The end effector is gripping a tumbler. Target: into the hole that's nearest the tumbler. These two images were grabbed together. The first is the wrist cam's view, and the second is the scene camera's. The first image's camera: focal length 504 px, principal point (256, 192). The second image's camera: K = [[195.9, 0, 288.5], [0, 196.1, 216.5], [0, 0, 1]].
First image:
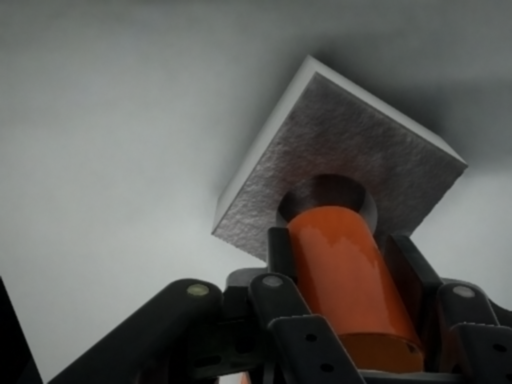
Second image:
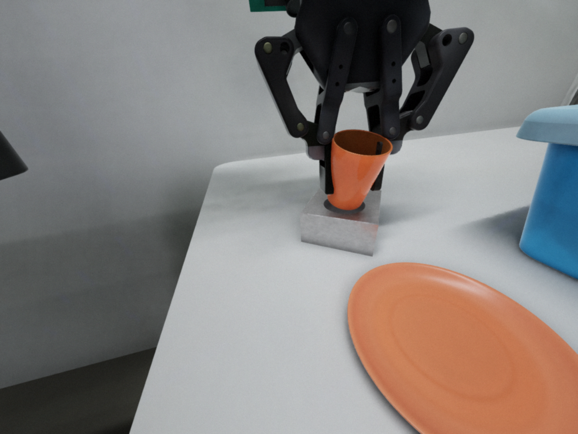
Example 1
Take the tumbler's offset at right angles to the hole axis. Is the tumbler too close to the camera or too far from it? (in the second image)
Too close
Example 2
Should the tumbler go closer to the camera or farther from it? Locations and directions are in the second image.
Farther
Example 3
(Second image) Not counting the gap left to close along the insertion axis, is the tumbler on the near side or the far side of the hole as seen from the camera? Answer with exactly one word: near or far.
near
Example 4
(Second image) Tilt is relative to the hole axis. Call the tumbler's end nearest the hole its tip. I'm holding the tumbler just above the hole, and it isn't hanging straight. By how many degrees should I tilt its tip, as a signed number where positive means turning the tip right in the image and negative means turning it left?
10°
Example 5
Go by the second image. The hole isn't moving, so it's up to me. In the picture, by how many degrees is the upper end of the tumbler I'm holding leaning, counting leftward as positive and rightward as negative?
-10°
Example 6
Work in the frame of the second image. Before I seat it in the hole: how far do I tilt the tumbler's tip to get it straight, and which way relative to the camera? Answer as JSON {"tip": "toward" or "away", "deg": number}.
{"tip": "toward", "deg": 14}
